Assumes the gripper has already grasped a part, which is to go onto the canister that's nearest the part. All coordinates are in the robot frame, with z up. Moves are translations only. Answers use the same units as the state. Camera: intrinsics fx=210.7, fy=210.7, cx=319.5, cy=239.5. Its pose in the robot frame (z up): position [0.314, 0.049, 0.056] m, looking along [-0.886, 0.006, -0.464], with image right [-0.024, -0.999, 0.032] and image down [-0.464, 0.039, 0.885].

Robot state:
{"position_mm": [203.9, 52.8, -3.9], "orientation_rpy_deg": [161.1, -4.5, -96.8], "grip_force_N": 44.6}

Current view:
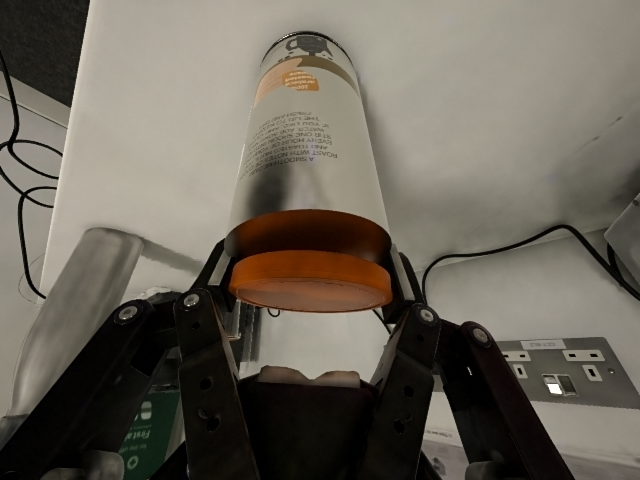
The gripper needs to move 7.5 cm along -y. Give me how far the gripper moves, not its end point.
[0.0, -75.0, 0.0]
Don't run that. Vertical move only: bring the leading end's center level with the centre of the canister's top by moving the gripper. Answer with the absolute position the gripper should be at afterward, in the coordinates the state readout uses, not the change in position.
[203.9, 52.8, -10.9]
